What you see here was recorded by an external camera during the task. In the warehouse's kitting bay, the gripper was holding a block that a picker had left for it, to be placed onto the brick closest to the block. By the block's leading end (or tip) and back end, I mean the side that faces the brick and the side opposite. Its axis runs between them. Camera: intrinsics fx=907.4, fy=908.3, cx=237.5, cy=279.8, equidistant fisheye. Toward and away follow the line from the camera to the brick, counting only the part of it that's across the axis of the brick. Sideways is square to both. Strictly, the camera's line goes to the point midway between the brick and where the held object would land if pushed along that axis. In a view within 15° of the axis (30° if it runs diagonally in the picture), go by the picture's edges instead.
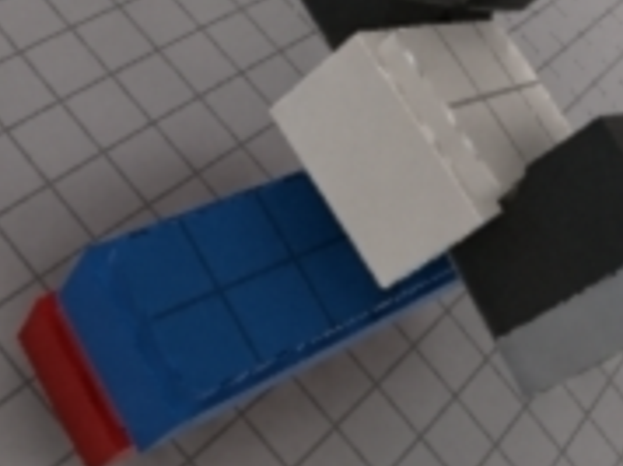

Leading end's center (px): x=396, y=169
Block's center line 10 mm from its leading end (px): x=486, y=103
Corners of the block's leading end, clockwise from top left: x=267, y=109, x=406, y=80, x=497, y=218, x=382, y=289
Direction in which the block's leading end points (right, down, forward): [-0.62, 0.46, 0.64]
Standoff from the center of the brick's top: 7.4 mm
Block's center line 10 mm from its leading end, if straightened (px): x=465, y=105
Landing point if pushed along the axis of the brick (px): x=353, y=210
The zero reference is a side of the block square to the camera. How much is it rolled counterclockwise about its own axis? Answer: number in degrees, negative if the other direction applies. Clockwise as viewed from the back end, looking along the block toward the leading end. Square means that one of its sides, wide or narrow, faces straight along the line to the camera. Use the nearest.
-7
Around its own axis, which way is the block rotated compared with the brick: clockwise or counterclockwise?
Counterclockwise
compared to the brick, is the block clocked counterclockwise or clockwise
counterclockwise
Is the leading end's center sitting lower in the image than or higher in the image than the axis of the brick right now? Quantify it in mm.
1.7 mm higher
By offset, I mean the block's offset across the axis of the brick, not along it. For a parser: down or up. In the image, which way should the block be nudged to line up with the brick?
down
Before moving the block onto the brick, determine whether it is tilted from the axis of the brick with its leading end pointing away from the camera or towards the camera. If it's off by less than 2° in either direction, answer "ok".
Towards
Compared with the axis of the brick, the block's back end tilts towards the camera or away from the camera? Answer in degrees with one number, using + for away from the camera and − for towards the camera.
16
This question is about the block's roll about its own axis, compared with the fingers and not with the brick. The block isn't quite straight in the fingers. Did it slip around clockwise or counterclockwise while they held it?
It slipped around counterclockwise, 8 degrees.
